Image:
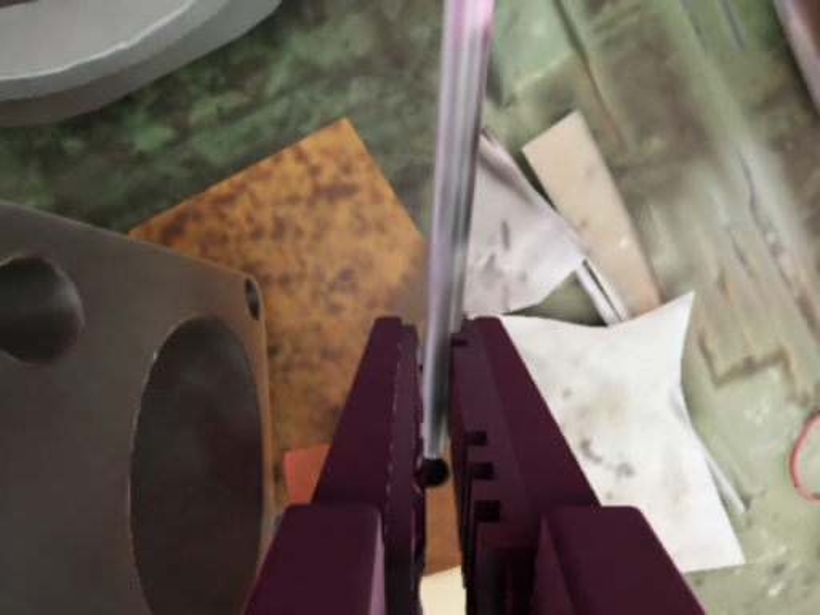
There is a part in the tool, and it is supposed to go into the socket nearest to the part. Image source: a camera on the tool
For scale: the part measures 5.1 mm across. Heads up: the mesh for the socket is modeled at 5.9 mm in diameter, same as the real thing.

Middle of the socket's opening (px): (429, 470)
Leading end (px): (432, 448)
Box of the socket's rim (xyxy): [411, 456, 447, 485]
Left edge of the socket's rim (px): (411, 468)
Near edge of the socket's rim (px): (428, 485)
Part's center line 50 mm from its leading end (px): (460, 106)
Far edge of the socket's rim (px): (430, 456)
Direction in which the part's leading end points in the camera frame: [-0.04, 0.90, 0.43]
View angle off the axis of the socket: 40°
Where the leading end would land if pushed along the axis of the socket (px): (431, 468)
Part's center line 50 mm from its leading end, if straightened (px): (459, 109)
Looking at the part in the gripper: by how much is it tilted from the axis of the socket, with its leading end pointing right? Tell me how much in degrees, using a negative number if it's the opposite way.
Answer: 0
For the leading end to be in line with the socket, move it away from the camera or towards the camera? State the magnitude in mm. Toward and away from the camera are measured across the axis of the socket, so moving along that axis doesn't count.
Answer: 0 mm
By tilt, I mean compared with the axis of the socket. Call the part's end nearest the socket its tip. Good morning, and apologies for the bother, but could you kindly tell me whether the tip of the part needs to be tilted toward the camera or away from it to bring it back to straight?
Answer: Away
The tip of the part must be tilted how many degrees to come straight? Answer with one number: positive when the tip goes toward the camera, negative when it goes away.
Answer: -4°
